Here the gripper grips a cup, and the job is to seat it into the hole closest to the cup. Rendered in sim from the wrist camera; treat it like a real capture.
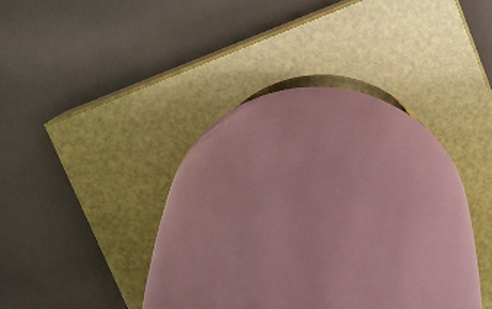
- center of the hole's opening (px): (321, 201)
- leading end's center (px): (318, 226)
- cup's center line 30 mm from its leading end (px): (314, 291)
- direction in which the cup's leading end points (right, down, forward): [-0.01, -0.32, 0.95]
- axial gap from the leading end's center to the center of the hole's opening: 44.1 mm
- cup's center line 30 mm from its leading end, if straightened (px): (327, 264)
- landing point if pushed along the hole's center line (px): (308, 187)

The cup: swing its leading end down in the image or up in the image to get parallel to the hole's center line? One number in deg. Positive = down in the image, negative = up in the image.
13

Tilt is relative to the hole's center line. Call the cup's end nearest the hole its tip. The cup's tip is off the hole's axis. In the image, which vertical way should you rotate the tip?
Down

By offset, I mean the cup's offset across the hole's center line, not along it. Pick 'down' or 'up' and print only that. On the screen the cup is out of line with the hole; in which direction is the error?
up

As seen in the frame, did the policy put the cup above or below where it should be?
Above

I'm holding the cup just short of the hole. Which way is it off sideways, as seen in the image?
Left.

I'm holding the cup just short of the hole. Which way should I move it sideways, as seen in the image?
Right.

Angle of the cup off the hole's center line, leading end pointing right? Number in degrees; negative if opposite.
6

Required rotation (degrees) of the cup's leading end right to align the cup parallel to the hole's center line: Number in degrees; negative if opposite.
-6
